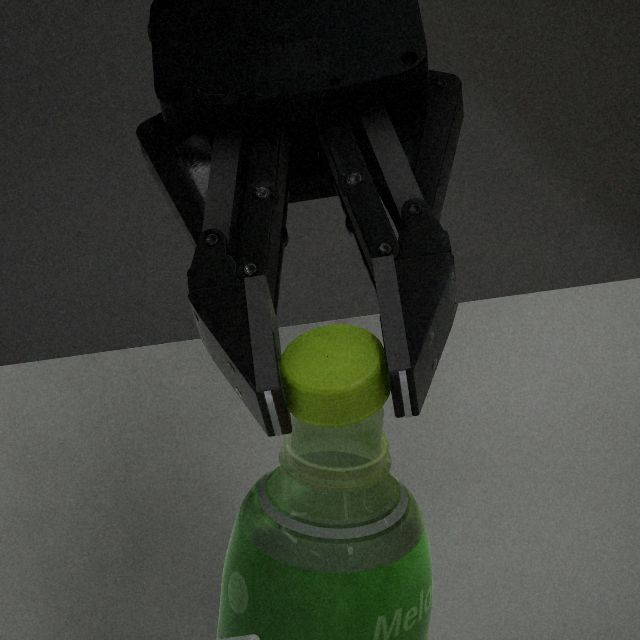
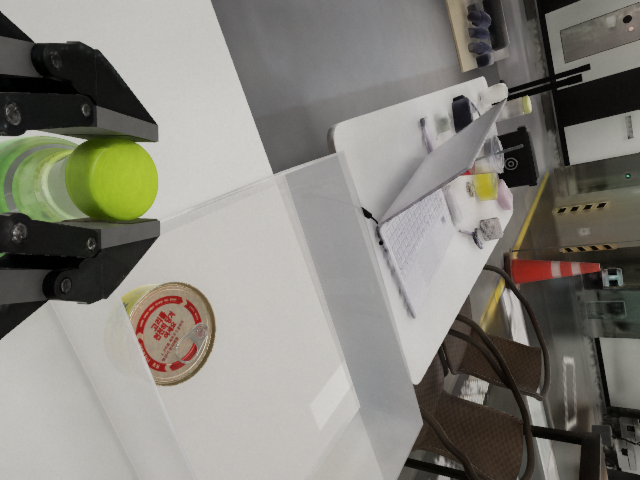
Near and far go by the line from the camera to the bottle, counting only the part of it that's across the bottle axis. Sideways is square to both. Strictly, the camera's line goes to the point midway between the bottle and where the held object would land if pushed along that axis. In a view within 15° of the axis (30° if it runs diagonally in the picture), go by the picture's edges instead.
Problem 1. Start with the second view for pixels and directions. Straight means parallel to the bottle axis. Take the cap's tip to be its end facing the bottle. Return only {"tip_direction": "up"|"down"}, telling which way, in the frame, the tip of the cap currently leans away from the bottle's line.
{"tip_direction": "up"}
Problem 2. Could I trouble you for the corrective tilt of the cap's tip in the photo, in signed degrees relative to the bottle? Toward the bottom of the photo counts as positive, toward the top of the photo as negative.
+15.2°
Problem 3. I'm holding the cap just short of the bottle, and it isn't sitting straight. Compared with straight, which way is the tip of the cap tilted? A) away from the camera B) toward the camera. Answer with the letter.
B
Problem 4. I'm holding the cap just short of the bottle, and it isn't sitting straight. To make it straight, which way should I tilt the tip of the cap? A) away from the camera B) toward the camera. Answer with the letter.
A
